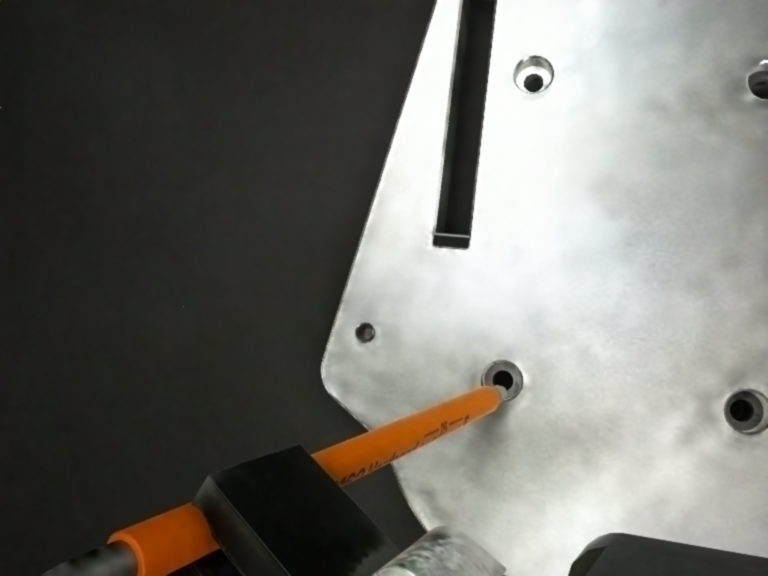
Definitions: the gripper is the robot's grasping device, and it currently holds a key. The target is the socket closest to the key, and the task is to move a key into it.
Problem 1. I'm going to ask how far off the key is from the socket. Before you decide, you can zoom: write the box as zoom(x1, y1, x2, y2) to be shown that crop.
zoom(440, 340, 560, 460)
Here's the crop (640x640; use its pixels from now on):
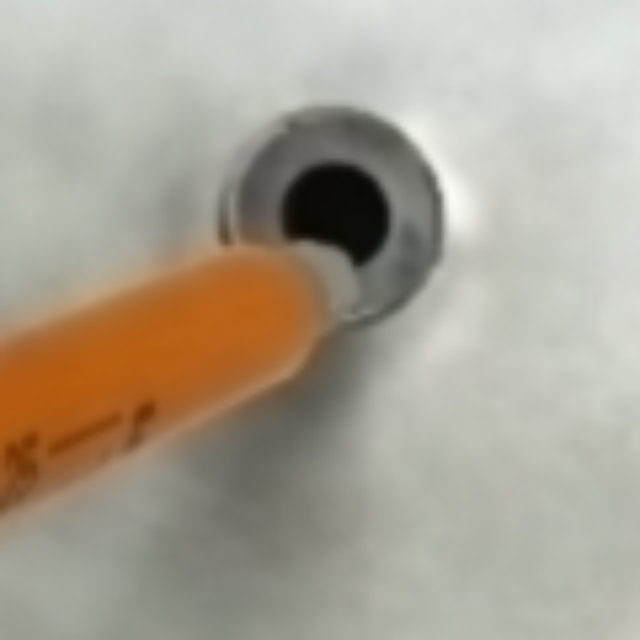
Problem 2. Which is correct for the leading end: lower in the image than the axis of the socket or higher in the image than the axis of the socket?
Lower
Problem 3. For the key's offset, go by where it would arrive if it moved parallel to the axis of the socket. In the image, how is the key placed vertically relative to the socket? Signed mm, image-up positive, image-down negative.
-4 mm
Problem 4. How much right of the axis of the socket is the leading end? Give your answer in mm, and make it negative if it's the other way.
0
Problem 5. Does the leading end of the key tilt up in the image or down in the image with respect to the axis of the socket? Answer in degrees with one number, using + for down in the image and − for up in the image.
-7.7
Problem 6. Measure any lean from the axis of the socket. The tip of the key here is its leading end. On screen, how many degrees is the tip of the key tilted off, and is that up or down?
7.7°, up
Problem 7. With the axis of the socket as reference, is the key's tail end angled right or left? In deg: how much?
17.4° left
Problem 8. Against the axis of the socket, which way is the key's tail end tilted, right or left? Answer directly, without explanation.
Left
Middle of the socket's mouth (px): x=330, y=217
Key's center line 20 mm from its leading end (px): x=192, y=340
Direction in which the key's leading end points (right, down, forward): [0.49, -0.02, 0.87]
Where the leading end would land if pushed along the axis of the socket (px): x=326, y=280
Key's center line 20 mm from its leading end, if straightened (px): x=305, y=290
